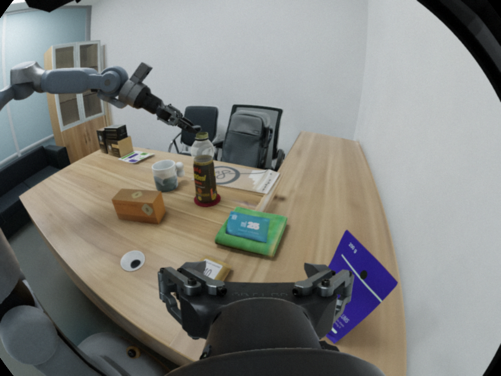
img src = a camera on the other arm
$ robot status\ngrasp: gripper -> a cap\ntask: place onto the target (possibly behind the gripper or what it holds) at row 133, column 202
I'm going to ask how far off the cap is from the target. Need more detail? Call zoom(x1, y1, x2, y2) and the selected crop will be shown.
zoom(130, 90, 230, 190)
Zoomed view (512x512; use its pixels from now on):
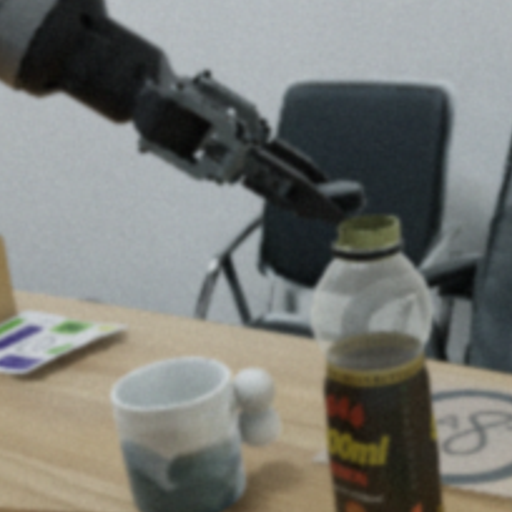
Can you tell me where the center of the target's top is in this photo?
(368, 223)
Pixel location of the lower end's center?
(330, 210)
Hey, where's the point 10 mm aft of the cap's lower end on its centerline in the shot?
(328, 193)
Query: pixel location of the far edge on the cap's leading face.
(330, 203)
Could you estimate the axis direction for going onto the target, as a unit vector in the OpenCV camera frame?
[-0.03, 0.86, 0.52]
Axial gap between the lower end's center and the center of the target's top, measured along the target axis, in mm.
8.9 mm
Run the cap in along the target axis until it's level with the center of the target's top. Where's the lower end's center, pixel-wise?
(331, 225)
